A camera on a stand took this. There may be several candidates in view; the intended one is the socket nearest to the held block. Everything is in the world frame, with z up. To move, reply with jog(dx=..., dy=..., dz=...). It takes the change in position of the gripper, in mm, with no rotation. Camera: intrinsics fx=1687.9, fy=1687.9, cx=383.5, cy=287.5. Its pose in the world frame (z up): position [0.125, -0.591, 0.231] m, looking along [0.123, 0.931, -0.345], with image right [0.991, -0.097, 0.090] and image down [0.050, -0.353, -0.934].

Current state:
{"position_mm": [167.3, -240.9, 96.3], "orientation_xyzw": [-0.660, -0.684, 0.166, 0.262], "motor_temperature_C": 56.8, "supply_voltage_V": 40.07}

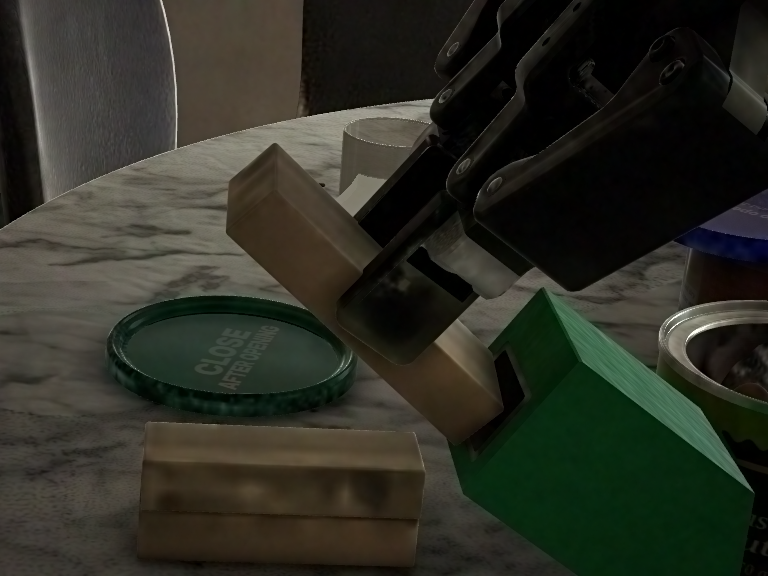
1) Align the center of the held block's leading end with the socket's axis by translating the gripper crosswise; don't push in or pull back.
jog(dx=1.5, dy=-2.2, dz=2.2)

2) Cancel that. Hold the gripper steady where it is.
jog(dx=0.0, dy=0.0, dz=0.0)
